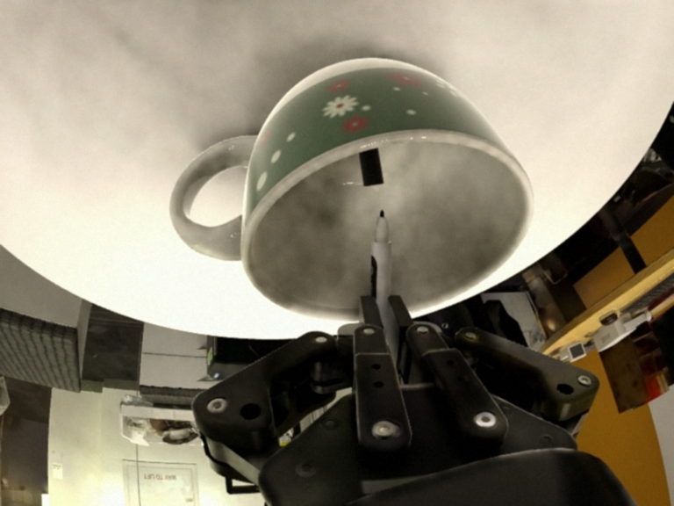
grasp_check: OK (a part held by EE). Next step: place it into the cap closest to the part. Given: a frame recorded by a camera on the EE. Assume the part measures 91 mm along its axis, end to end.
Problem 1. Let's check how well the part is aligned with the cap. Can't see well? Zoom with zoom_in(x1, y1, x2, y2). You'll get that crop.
zoom_in(300, 160, 430, 290)
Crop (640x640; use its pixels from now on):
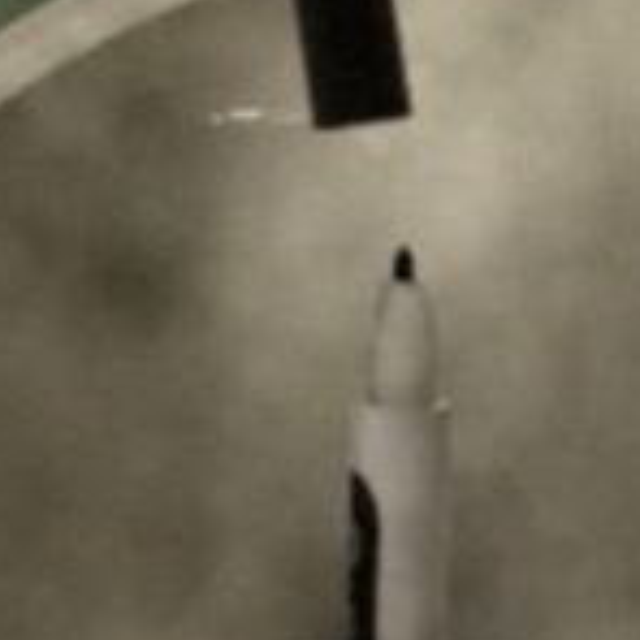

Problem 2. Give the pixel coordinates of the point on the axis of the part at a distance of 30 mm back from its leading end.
(397, 543)

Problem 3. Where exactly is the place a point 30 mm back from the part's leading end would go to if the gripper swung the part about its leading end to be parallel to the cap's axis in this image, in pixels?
(445, 536)

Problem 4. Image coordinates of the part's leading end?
(404, 242)

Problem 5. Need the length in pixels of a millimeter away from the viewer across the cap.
0.1

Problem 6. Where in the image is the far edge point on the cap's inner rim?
(363, 125)

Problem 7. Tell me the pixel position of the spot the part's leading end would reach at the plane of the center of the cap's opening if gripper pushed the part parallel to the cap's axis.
(385, 122)

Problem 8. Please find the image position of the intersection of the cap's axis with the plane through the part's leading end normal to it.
(382, 246)

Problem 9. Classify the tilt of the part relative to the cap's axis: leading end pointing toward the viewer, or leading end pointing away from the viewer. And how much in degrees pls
away, 4°

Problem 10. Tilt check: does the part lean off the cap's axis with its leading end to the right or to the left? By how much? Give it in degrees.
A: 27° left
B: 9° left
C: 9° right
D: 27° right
C

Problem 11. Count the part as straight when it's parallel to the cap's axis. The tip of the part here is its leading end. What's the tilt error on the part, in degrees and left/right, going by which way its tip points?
9° right

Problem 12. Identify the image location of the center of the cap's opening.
(363, 125)

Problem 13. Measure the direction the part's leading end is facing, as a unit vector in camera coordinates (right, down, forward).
[0.01, -0.99, -0.12]
